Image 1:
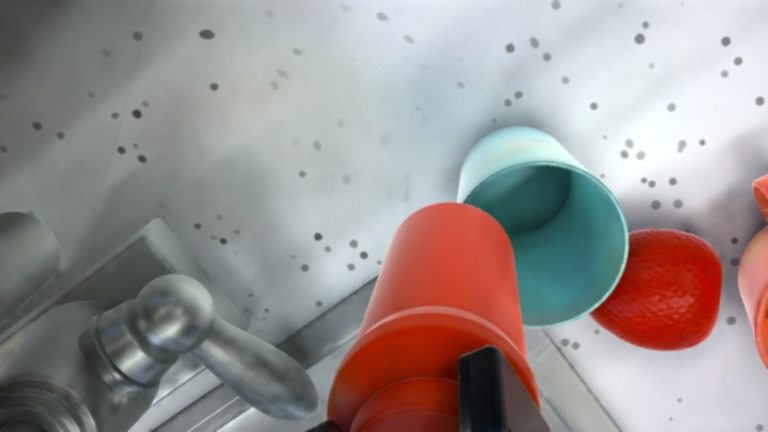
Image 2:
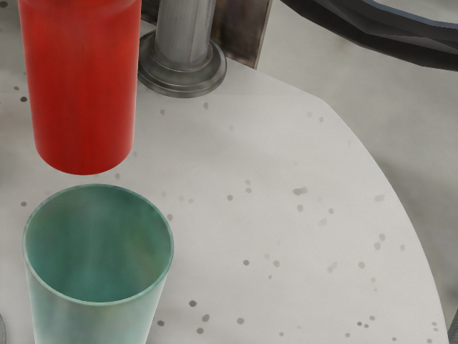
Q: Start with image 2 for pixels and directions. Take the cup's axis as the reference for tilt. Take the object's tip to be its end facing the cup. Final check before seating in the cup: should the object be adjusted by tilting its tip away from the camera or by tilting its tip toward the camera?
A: It should be adjusted by tilting its tip 2° away from the camera.

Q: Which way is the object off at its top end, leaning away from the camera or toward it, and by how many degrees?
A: Away from the camera, 2°

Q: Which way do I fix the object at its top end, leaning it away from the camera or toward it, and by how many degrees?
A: Toward the camera, 2°

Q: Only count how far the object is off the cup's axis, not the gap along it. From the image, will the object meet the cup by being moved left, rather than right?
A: No

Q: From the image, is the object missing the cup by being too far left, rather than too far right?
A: Yes

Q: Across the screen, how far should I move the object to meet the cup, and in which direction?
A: 7.0 mm to the right

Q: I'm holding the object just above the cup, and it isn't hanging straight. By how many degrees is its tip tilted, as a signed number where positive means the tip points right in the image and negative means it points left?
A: 4°

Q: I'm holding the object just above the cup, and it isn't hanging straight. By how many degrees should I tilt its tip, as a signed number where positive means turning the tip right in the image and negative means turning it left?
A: -4°

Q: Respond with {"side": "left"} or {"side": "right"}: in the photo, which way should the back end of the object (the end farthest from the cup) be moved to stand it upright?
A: {"side": "right"}

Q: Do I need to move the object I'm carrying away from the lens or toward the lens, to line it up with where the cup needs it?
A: I need to move it toward the lens.

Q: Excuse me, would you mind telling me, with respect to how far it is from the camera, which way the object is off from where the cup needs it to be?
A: Too far from the camera

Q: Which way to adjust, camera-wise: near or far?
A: Near.
